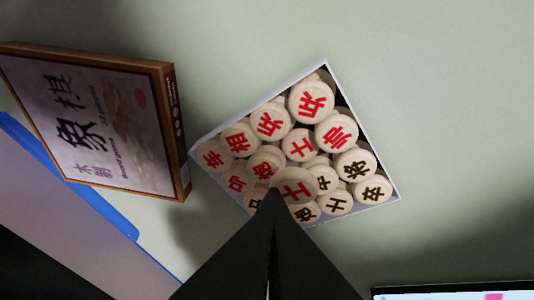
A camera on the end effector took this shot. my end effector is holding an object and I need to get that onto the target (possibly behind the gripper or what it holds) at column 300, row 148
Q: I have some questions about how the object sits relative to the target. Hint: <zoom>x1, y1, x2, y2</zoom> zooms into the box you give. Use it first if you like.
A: <zoom>230, 100, 340, 210</zoom>
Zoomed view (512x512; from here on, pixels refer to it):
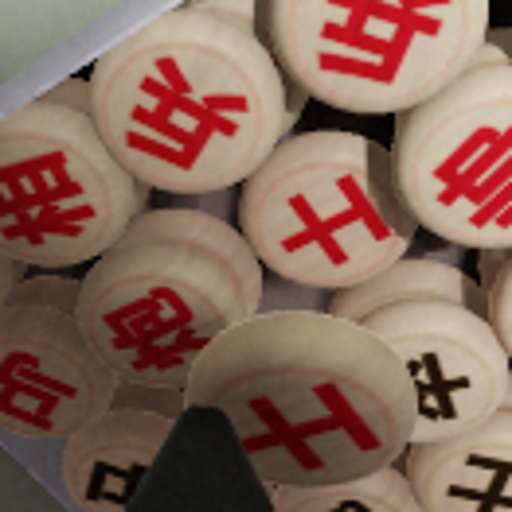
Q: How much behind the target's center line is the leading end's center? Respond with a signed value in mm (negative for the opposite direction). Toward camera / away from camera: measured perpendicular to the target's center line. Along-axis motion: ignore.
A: -0.9
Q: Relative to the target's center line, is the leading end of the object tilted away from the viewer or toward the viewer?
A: Toward
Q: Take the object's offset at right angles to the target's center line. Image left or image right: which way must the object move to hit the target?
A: Image right
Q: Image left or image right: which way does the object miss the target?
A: Image left
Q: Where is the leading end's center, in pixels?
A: (301, 377)
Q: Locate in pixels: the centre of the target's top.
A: (327, 225)
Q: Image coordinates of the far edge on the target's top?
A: (323, 292)
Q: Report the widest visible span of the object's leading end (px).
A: 212
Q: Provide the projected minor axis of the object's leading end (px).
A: 137
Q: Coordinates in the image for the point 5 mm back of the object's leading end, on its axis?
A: (299, 409)
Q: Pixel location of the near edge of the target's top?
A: (330, 152)
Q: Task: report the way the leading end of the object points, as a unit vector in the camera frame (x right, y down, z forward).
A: [0.14, -0.66, 0.74]
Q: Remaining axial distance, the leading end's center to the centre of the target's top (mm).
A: 35.1 mm
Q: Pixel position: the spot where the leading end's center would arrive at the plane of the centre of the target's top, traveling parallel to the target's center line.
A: (310, 220)
